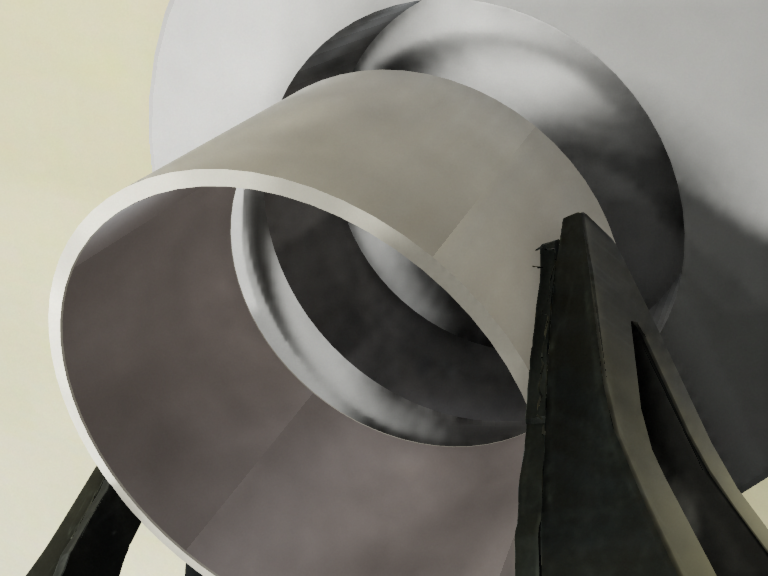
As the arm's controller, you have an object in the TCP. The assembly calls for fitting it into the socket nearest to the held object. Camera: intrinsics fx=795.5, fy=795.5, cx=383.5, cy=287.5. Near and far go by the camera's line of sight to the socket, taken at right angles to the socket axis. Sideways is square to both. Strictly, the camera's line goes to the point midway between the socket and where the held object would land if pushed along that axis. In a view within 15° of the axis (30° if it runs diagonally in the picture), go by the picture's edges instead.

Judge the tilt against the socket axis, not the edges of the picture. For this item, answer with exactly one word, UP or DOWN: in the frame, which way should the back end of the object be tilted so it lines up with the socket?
UP
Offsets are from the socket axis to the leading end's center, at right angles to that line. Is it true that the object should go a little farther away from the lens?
No
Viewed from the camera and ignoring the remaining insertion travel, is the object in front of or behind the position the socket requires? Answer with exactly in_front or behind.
behind
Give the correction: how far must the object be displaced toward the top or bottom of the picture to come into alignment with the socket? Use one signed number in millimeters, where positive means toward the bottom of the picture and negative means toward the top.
-0.9 mm
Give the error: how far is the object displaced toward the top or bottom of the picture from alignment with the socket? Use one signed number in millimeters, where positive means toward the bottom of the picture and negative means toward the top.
+0.9 mm
